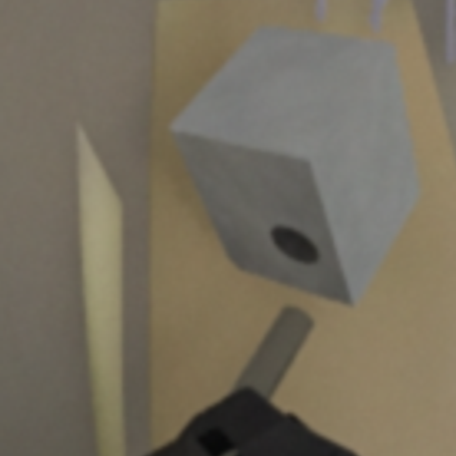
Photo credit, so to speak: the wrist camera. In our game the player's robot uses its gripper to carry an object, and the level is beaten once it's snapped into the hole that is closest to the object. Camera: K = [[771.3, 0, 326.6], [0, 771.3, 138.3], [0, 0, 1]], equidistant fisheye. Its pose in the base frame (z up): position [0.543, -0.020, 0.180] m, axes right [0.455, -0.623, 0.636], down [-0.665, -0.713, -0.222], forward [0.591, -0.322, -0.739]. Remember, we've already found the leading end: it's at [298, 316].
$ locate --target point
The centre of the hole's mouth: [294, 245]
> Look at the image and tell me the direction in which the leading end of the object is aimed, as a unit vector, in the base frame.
[1.00, -0.04, -0.08]

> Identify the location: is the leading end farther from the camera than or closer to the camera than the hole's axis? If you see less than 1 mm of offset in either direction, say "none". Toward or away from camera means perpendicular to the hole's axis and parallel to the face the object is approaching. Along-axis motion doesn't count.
Farther

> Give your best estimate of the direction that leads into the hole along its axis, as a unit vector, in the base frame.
[1.00, -0.02, 0.00]
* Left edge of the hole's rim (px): [274, 232]
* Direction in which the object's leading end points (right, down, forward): [0.43, -0.61, 0.66]
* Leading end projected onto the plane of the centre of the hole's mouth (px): [322, 278]

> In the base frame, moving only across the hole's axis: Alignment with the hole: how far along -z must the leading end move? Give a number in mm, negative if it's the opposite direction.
-1
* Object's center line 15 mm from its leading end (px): [266, 369]
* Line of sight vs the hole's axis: 61 deg

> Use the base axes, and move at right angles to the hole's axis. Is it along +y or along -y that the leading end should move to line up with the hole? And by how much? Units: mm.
+y, 11 mm
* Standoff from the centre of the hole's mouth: 12 mm
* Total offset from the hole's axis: 11 mm
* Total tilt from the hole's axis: 5 deg
